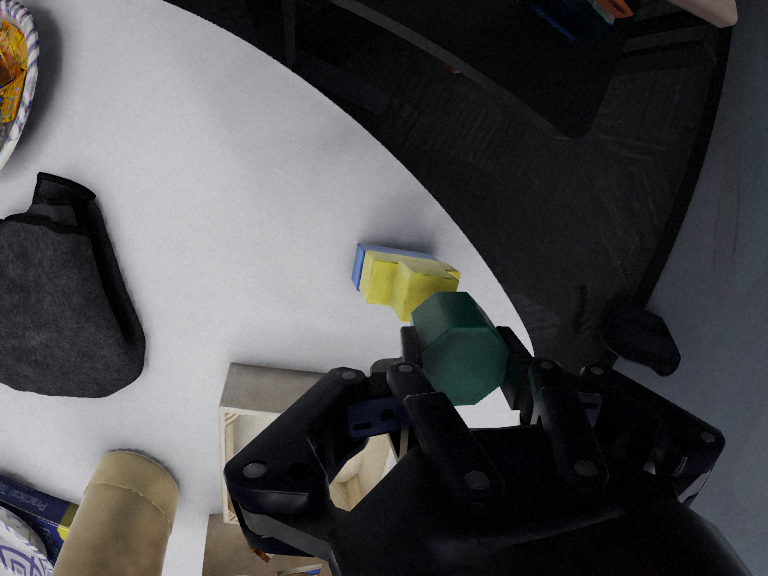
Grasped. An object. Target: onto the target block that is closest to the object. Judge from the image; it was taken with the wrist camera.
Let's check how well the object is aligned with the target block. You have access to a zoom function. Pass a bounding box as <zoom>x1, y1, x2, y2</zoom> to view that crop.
<zoom>360, 210, 530, 380</zoom>
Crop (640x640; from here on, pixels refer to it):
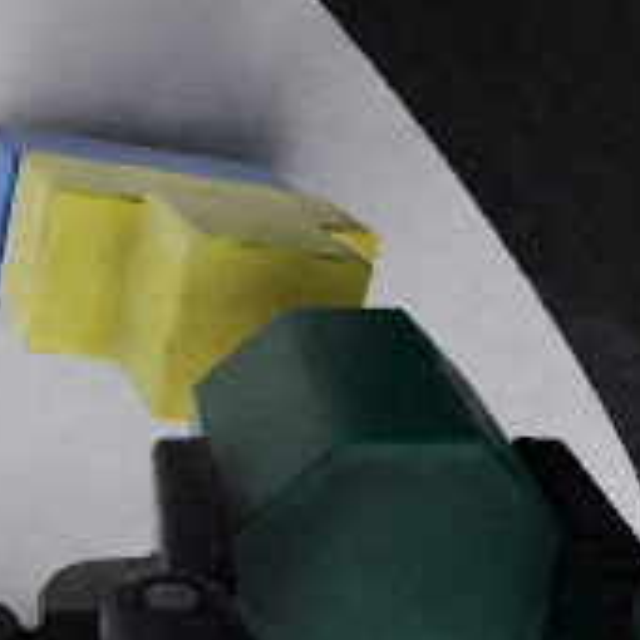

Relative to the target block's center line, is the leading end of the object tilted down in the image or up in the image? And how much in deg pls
1 degree up

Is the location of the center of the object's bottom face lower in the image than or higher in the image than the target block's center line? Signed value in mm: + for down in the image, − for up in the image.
1.5

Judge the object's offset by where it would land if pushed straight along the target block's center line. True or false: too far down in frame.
True

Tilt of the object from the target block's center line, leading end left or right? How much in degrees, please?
12 degrees right

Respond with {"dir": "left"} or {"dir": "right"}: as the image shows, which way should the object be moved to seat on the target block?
{"dir": "right"}

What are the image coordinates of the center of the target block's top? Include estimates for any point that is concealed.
(264, 342)

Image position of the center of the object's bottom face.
(327, 439)

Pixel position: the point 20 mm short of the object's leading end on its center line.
(355, 510)

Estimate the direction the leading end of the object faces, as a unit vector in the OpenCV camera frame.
[-0.02, -0.33, 0.94]

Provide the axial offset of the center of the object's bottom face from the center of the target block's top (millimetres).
32.5

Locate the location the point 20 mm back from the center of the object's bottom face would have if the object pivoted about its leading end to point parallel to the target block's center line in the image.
(389, 506)

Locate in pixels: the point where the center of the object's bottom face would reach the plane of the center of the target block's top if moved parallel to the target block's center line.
(248, 353)
